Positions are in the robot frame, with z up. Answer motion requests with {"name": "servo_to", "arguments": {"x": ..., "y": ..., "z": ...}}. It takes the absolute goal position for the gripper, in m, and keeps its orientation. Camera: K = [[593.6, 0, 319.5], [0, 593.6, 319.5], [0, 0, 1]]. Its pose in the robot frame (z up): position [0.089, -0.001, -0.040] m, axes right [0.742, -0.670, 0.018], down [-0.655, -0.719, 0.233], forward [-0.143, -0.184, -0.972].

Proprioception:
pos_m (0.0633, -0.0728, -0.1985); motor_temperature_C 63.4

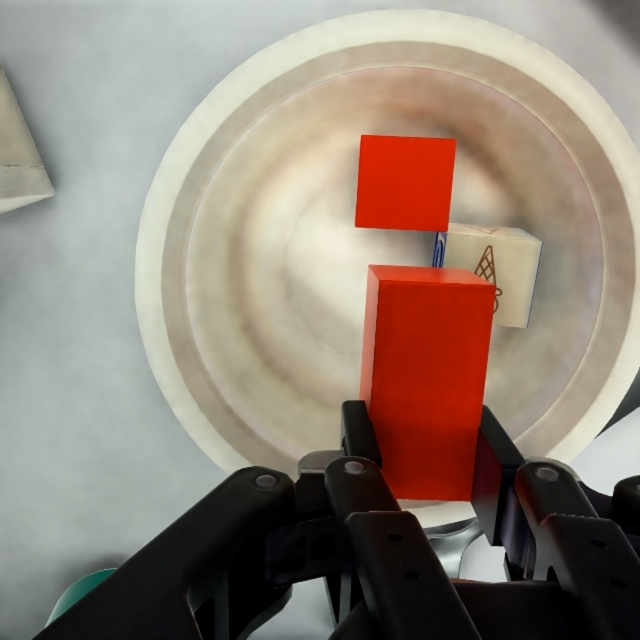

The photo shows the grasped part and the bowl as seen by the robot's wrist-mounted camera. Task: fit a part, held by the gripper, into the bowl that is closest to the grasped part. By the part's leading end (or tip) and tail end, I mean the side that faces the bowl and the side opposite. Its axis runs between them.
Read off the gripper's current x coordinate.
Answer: 0.0633 m
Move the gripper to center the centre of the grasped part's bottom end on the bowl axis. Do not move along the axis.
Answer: {"name": "servo_to", "arguments": {"x": 0.0742, "y": -0.0555, "z": -0.1985}}
